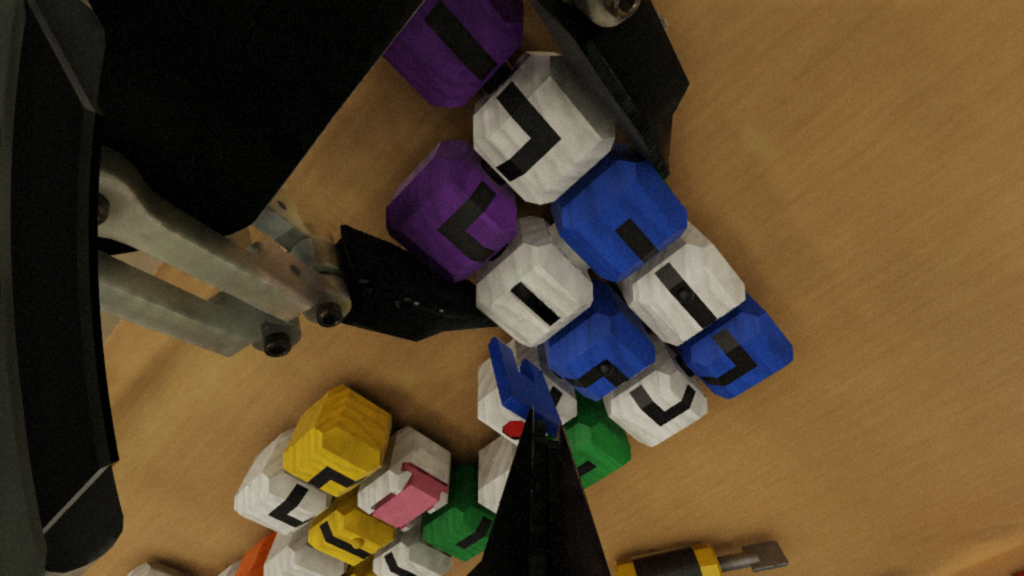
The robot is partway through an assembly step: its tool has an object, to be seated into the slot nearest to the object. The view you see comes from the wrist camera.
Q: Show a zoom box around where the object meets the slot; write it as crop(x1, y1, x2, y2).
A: crop(380, 260, 600, 480)
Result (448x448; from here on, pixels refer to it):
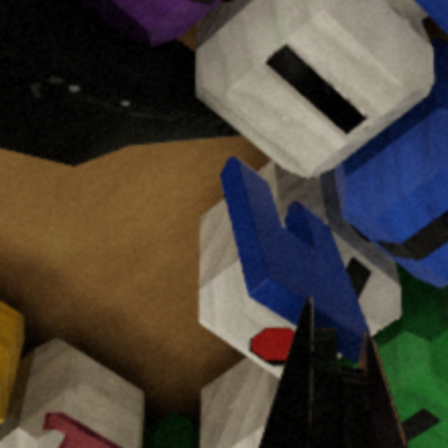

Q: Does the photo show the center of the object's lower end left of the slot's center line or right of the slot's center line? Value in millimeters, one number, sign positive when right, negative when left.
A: -7

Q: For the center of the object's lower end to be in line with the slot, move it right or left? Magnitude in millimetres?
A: right, 7 mm

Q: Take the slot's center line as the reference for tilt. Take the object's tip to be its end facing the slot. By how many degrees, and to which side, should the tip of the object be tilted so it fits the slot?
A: 8° to the right

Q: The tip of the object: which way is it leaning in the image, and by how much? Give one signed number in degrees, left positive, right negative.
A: 8°

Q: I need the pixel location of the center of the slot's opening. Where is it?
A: [317, 92]

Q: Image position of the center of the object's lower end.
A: [271, 188]

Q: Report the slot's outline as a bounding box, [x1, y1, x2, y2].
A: [264, 46, 367, 136]

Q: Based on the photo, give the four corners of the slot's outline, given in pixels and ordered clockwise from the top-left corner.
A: [264, 64], [286, 46], [367, 120], [346, 136]

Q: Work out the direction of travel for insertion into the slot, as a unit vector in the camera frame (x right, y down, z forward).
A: [-0.05, -0.50, 0.87]

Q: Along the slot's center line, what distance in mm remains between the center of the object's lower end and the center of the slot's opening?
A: 20 mm

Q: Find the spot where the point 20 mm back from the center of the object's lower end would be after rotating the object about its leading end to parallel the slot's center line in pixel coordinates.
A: [282, 313]

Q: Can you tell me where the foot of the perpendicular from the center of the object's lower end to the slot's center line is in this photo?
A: [333, 180]

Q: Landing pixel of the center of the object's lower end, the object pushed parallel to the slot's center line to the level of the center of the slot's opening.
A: [264, 99]
